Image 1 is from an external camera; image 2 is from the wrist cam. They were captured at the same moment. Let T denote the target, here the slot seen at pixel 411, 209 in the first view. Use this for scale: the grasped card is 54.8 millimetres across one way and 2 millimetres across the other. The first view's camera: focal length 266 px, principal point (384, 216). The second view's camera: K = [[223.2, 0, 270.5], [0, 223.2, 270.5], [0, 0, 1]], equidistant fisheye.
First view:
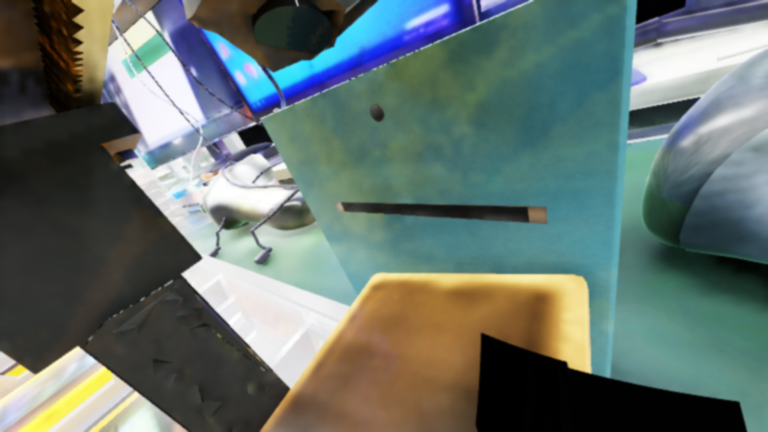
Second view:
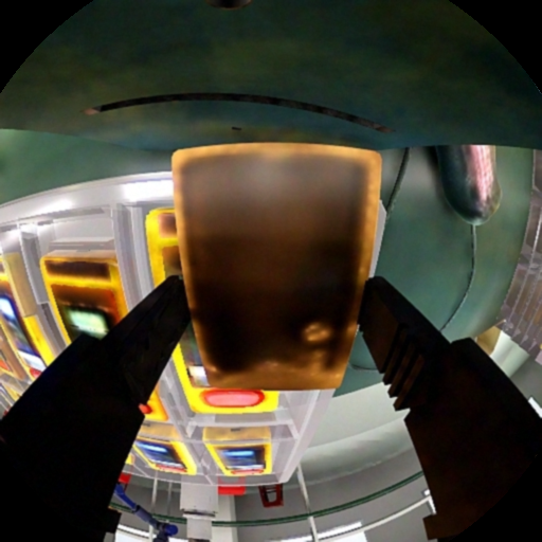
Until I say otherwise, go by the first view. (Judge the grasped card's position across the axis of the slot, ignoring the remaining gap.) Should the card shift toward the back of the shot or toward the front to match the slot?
Toward the front
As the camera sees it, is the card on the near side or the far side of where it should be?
the far side
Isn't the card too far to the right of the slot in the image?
Yes
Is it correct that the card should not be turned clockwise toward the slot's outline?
No
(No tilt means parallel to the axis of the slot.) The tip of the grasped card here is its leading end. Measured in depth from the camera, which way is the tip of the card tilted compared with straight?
Away from the camera
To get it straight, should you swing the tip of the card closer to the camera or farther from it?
closer
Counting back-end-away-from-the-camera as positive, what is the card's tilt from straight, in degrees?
-4 degrees
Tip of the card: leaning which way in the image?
Left
